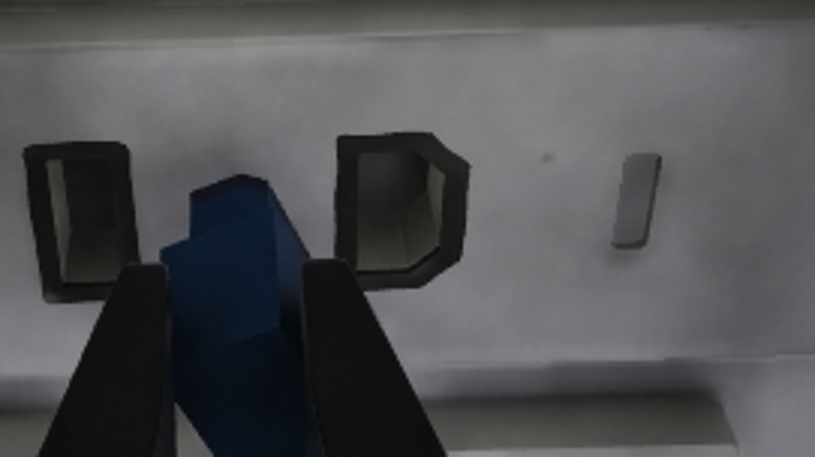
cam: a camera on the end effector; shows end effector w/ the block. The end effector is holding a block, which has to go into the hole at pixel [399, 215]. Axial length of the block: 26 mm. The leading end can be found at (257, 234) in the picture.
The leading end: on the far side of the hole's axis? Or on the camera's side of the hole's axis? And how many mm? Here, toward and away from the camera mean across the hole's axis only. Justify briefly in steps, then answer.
Leading end at (257, 234), hole at (399, 215)
Gap along the axis ≈ 11.0 mm
Pushed straight in, it lands at (255, 171)
Its miss has a component of 58.0 px towards the camera
Scale that way ≈ 6.79 px/mm
Offset = 58.0 / 6.79 = 8.5 mm
=> camera's side, 8.5 mm
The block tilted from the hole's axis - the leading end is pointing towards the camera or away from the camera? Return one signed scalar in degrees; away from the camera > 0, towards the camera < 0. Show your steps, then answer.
If it were straight, the block would be seen about 41° from end-on
It's seen about 41° from end-on
Its tail end leans 41 - 41 = 0°
=> 0
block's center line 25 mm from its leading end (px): (266, 417)
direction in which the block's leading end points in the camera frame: [-0.01, -0.52, 0.86]
